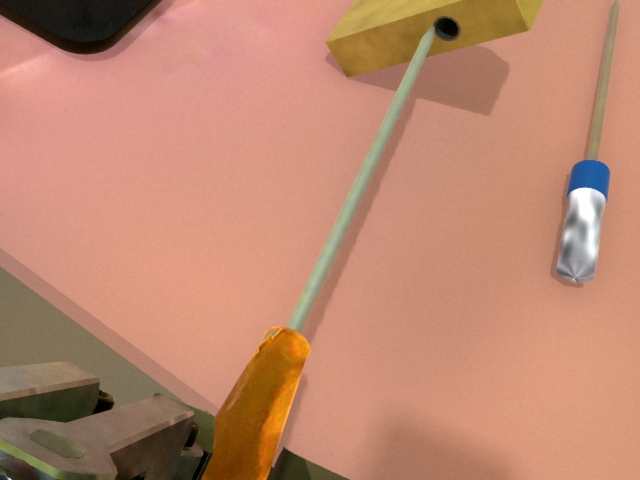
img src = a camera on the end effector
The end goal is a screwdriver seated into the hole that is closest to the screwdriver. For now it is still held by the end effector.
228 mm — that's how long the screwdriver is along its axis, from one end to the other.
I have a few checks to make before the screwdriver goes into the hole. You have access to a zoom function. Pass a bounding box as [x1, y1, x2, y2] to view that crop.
[390, 0, 490, 100]
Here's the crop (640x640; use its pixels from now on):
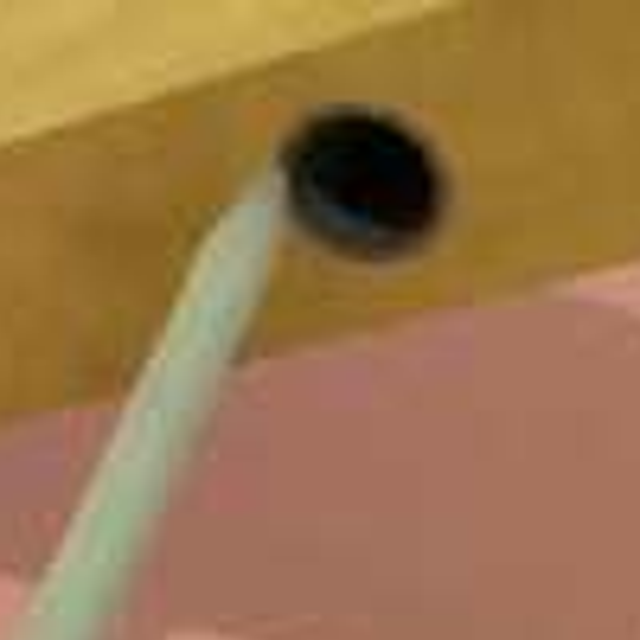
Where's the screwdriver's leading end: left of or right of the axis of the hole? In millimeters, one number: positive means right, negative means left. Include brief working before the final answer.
Leading end at (274,180), hole at (362,184)
Gap along the axis ≈ 3.6 mm
Pushed straight in, it lands at (295,145)
Its miss has a component of 78.1 px left
Scale that way ≈ 17.26 px/mm
Offset = 78.1 / 17.26 = 4.5 mm
So: -4.5
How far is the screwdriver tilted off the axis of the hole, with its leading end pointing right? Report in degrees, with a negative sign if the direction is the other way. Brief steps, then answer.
Leading end at (274,180)
30 mm back along its center line: (125,502)
If it were straight, that would be at (89,499)
The difference has a component of 33.0 px right
At about 18.58 px/mm, that's 33.0 / 18.58 = 1.8 mm
Its tail end leans asin(1.8 / 30) = 3° that way, so its leading end points left
So: -3
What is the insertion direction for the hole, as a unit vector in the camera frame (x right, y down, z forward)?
[0.42, -0.73, 0.53]
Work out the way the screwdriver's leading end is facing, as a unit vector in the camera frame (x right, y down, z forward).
[0.36, -0.75, 0.56]
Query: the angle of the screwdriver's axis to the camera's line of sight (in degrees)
37
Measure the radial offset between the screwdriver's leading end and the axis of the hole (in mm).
4.5
